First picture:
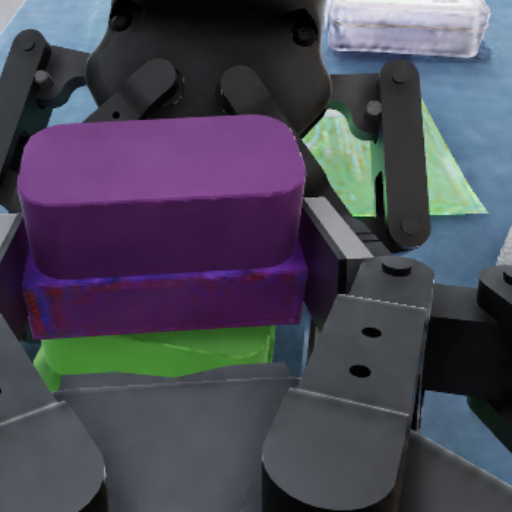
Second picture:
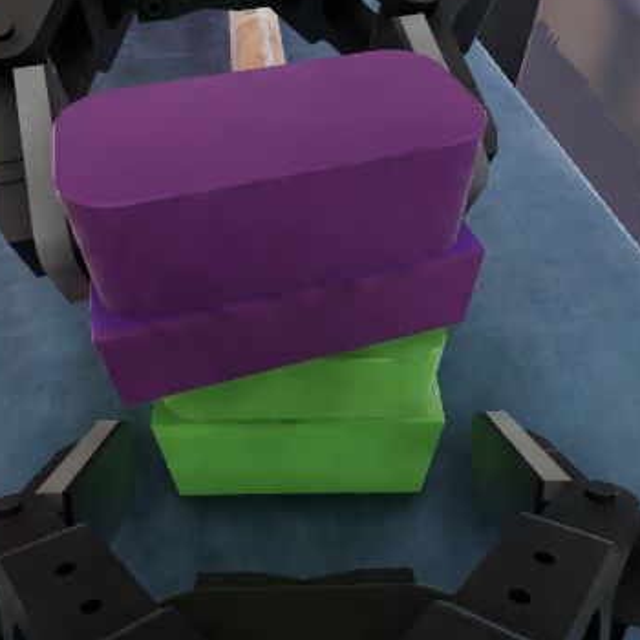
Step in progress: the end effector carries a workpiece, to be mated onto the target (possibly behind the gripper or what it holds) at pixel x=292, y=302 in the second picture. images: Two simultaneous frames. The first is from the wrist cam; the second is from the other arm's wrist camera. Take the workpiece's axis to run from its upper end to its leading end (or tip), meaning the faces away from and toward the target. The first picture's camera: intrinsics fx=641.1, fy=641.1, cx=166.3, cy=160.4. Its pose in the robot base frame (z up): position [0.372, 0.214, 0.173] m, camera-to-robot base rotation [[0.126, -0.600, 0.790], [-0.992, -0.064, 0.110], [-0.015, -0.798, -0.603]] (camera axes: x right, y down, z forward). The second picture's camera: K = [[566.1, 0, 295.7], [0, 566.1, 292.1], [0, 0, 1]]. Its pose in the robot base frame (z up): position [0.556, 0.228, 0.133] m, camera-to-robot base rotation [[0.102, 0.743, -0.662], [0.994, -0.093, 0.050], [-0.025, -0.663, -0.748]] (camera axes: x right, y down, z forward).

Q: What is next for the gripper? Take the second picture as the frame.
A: Twist the workpiece 16 degrees clockwise, as seen from its upper end. Shift the workpiece 2 mm to the right and 2 mm further from the camera. Then slide it straight on.
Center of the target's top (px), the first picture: [155, 295]
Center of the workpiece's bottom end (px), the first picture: [164, 282]
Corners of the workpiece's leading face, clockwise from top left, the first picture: [46, 245], [277, 232], [301, 326], [32, 341]
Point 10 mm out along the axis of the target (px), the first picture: [154, 268]
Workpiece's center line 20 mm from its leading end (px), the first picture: [162, 226]
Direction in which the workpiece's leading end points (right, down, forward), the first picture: [0.02, 0.79, 0.62]
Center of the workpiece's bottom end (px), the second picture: [282, 302]
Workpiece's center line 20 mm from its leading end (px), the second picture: [277, 224]
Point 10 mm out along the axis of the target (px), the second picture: [290, 268]
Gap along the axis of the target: 3 mm
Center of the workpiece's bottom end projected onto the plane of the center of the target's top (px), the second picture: [282, 311]
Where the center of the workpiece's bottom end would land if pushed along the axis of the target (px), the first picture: [164, 290]

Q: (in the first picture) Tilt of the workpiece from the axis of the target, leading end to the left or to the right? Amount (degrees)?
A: 1 degree right

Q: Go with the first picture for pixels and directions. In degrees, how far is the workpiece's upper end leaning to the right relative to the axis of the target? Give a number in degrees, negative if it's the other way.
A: -1
